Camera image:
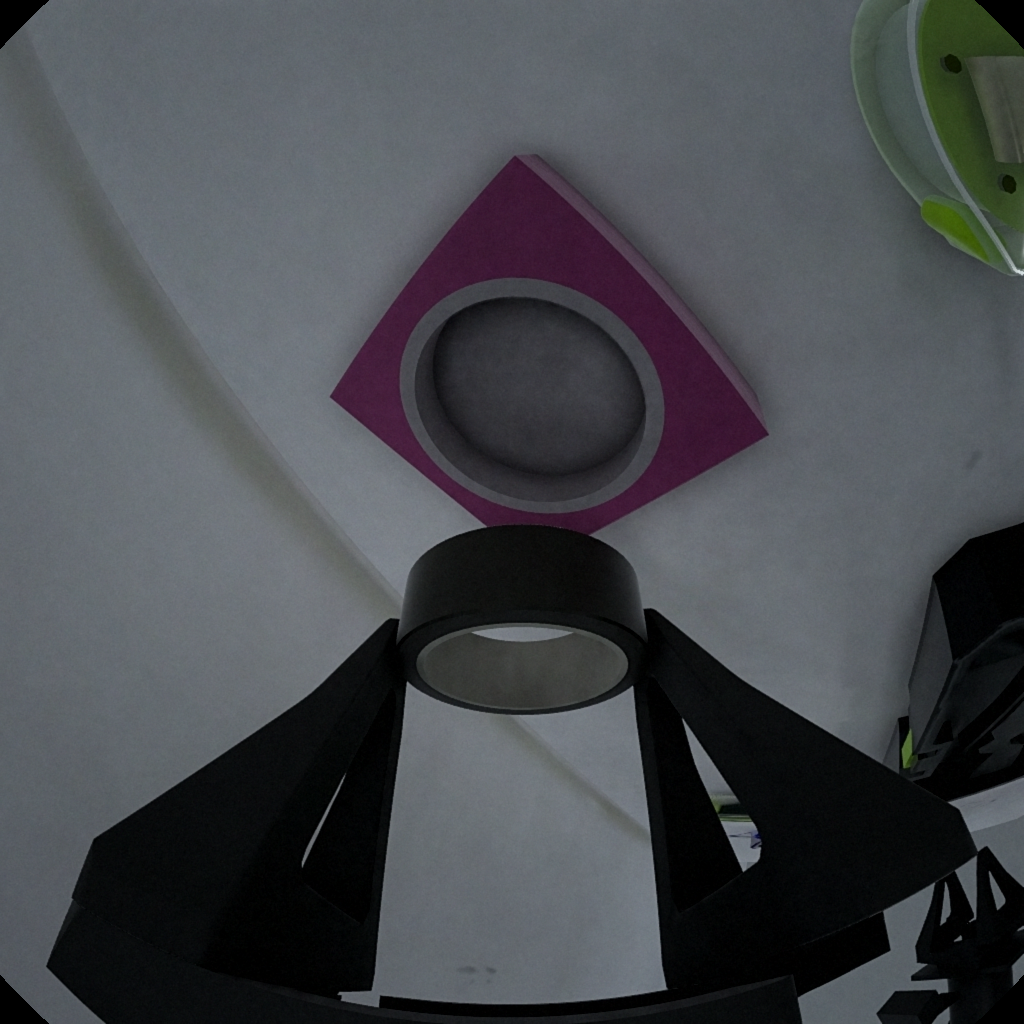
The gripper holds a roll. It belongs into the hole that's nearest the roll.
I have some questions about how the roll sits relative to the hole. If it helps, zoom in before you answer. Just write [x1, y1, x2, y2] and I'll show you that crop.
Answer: [220, 250, 820, 850]
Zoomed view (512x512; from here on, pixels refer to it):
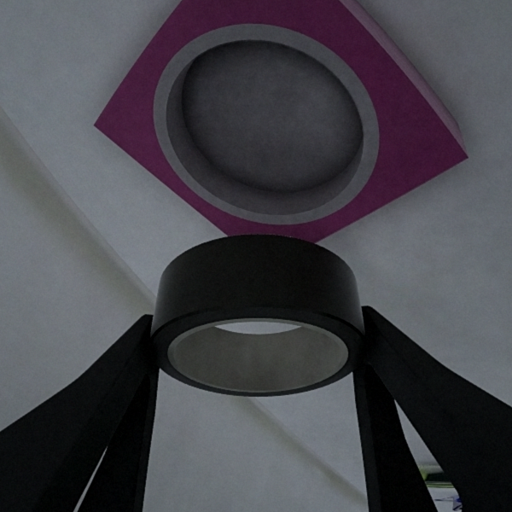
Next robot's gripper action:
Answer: Swing the roll's tail end 15° left, pivoting on its leading end. Shift the roll 14.0 mm left and 26.9 mm toward the camera. Then push it straight in.
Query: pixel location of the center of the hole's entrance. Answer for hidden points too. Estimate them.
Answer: [260, 137]
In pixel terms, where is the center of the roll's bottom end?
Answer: [258, 298]
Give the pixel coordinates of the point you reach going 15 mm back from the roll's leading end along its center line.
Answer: [257, 351]
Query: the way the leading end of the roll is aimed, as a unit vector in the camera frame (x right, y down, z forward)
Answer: [0.02, -0.73, 0.69]
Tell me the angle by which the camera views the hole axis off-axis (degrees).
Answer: 34°
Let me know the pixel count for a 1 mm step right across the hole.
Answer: 3.8
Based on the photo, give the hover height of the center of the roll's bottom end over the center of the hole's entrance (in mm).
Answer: 28.5 mm
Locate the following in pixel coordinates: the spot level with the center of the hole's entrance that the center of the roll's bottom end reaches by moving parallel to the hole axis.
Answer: [281, 224]
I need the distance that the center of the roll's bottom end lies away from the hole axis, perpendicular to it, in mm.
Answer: 30.3 mm
